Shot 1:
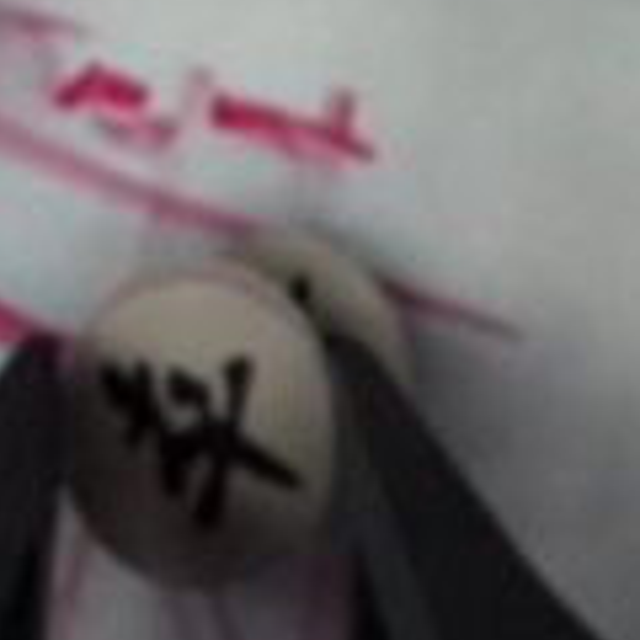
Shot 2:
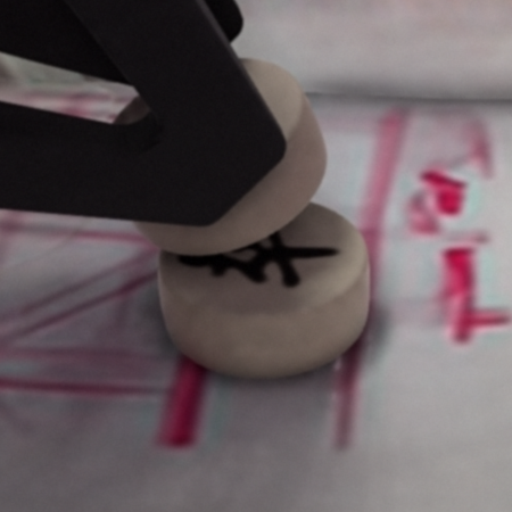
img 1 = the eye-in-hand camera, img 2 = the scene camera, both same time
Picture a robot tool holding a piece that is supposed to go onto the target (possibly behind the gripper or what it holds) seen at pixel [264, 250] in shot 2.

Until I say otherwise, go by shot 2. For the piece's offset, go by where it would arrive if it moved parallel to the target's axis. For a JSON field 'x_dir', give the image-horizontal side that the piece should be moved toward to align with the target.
right
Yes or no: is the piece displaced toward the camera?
No
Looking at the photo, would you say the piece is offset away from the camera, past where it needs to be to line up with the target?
Yes
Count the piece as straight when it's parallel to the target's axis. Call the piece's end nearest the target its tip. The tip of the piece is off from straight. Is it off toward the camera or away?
away
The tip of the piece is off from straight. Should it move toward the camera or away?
toward
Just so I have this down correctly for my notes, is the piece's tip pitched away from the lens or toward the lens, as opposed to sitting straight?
Away
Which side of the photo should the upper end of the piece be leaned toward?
The right.
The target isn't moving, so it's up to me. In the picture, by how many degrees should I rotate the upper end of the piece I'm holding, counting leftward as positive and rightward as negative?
-17.5°
